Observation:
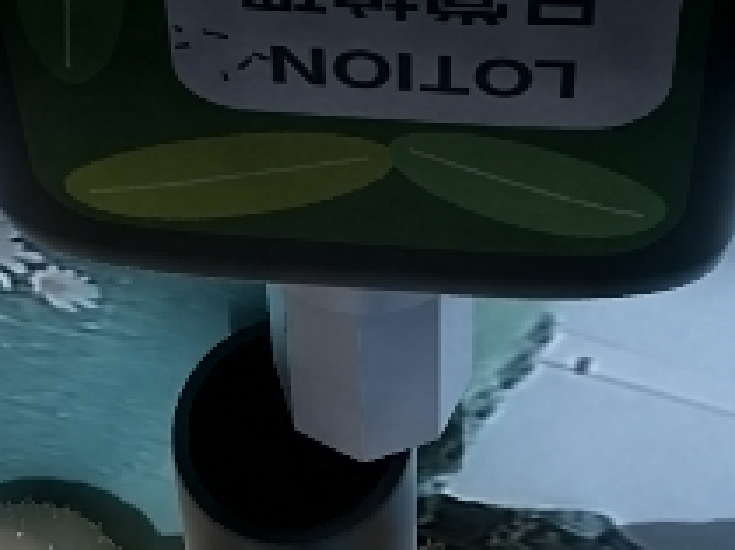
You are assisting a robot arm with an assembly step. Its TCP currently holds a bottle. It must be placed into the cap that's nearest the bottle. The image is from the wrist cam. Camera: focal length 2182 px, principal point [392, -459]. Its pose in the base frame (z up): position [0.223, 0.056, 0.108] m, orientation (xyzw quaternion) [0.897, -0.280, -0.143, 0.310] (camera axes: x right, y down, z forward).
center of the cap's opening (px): [293, 425]
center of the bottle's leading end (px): [372, 366]
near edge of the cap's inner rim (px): [297, 529]
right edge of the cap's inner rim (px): [398, 418]
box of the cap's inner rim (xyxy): [188, 329, 397, 529]
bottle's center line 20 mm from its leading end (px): [368, 232]
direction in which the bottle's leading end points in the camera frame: [0.01, 0.77, 0.64]
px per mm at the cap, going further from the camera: 11.0
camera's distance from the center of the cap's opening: 20.4 cm
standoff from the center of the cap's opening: 9.4 mm
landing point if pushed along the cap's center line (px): [374, 423]
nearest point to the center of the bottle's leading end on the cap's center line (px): [288, 368]
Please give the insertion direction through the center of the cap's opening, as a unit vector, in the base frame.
[-0.58, -0.81, 0.00]
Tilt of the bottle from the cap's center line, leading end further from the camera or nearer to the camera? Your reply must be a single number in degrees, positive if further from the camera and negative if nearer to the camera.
0
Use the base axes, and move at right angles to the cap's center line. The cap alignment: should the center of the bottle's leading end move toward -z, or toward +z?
+z
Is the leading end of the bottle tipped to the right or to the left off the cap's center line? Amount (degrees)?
0 deg
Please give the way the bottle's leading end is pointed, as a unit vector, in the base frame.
[-0.59, -0.81, -0.01]
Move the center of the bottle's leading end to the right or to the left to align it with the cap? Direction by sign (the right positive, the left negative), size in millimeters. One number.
-7.0
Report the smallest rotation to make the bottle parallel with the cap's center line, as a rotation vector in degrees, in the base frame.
[0, 0, 0]
